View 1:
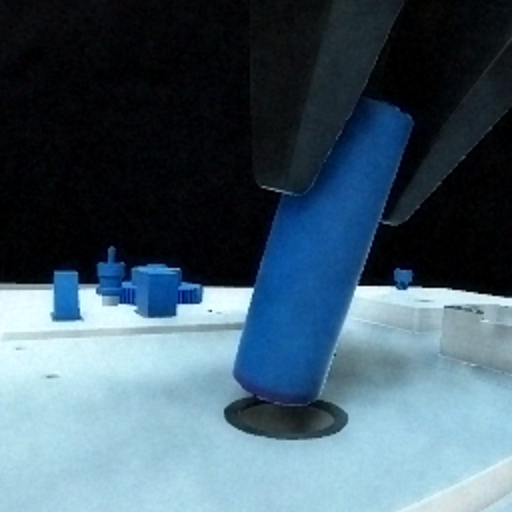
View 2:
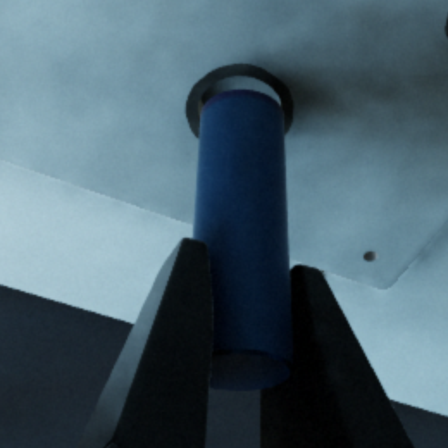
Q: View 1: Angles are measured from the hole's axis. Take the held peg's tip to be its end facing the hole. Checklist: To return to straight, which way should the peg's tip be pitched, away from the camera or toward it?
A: The tip should be pitched 9° toward the camera.
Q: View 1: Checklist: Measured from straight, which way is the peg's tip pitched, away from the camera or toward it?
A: The tip is pitched 9° away from the camera.
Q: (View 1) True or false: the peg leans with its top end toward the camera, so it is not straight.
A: True
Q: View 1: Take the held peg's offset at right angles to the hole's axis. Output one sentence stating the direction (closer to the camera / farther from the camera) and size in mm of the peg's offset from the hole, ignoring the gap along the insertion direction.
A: The peg is 1.9 mm farther from the camera.
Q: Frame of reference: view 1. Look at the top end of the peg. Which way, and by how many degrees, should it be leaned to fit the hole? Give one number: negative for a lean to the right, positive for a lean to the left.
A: +13°
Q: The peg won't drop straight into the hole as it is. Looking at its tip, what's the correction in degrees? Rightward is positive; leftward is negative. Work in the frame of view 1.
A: +13°
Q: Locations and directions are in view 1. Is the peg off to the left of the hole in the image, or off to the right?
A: It's off to the left.
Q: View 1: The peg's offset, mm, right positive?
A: -2.1 mm
